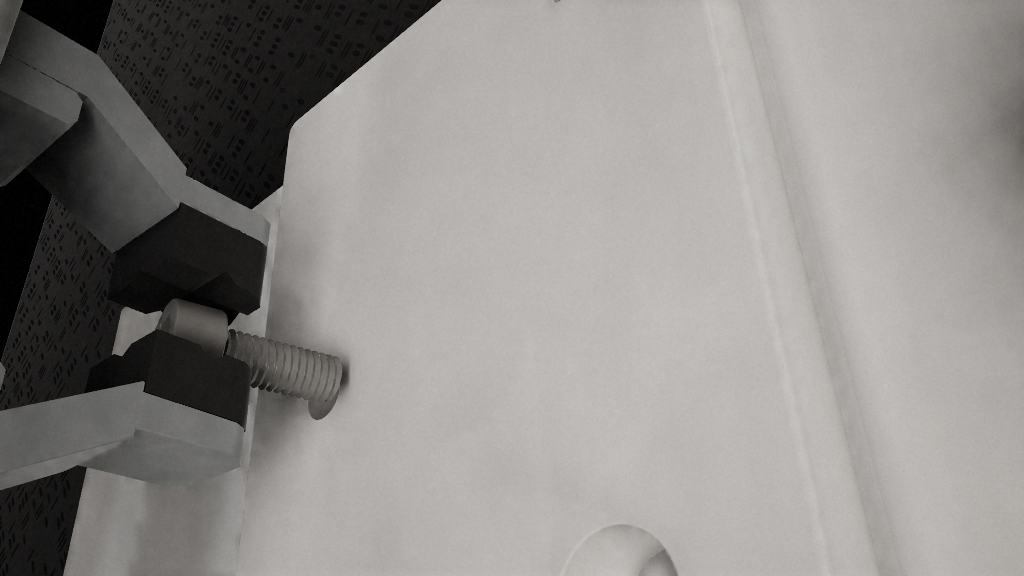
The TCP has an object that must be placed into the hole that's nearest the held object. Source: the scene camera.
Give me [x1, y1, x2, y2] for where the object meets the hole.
[150, 250, 420, 520]
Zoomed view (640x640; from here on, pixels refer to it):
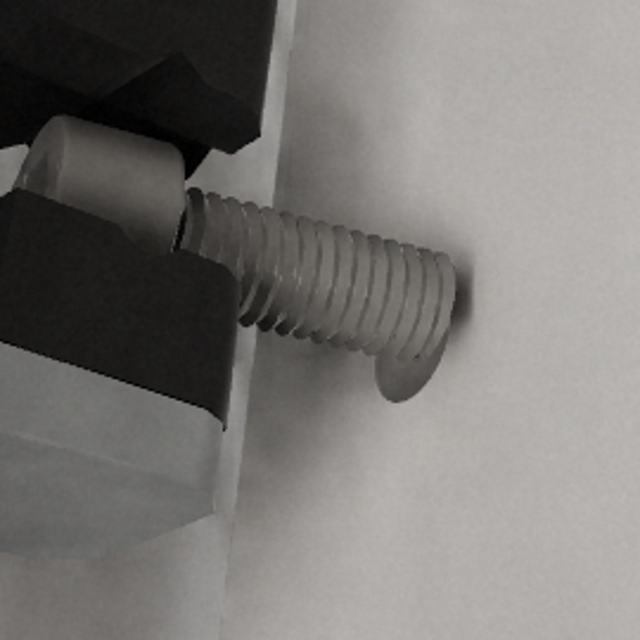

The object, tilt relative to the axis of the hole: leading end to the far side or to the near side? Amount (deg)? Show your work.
If it were straight, the object would be seen about 59° from end-on
It's seen about 68° from end-on
Its tail end leans 68 - 59 = 9° to the far side, so its leading end points to the near side
Answer: 9° to the near side

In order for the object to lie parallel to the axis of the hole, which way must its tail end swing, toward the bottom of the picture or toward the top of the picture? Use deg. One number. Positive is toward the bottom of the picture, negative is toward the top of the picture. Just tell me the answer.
-5

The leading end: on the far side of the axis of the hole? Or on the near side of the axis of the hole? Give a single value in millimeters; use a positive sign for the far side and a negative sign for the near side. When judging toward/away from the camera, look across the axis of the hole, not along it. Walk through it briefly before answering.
Leading end at (428, 309), hole at (410, 340)
Gap along the axis ≈ 2.2 mm
Pushed straight in, it lands at (453, 317)
Its miss has a component of 32.1 px to the near side
Scale that way ≈ 7.27 px/mm
Offset = 32.1 / 7.27 = 4.4 mm
Answer: -4.4

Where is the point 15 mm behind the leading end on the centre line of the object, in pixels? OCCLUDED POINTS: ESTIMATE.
(225, 259)

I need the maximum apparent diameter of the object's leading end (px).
117

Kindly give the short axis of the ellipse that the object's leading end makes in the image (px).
44

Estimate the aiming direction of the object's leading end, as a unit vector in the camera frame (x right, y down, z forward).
[0.81, 0.28, 0.52]

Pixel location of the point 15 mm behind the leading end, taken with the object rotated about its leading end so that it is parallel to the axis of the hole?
(243, 245)
